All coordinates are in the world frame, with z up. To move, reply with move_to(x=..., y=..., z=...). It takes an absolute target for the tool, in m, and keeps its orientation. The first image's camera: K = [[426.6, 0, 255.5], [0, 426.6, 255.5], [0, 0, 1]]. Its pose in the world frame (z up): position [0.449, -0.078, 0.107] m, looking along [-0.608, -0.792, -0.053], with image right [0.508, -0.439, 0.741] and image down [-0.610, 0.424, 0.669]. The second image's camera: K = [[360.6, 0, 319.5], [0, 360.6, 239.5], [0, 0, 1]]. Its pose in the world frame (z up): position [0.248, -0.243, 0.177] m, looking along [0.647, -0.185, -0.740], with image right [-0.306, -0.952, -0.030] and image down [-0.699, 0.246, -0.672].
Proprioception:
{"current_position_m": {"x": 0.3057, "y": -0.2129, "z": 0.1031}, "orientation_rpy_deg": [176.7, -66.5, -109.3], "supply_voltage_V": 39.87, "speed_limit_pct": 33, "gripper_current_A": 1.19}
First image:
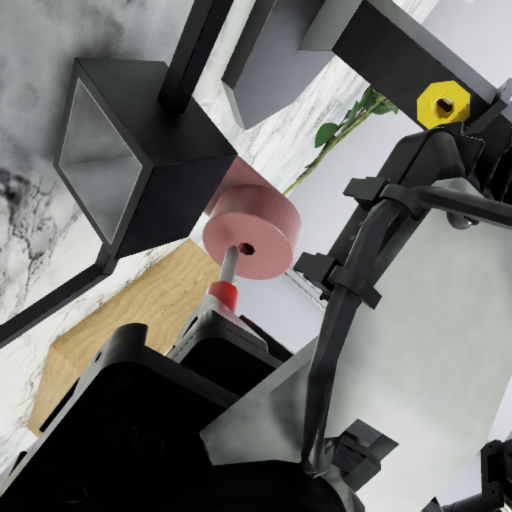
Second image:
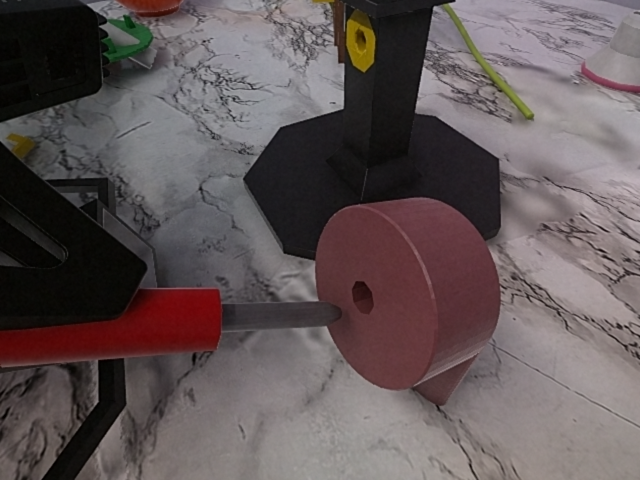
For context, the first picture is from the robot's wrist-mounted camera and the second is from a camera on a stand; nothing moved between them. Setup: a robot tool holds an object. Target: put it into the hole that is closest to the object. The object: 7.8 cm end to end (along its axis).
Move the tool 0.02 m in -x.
move_to(x=0.2857, y=-0.2129, z=0.1031)
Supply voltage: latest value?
39.87 V
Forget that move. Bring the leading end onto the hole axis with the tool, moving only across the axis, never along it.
move_to(x=0.3046, y=-0.2153, z=0.1098)
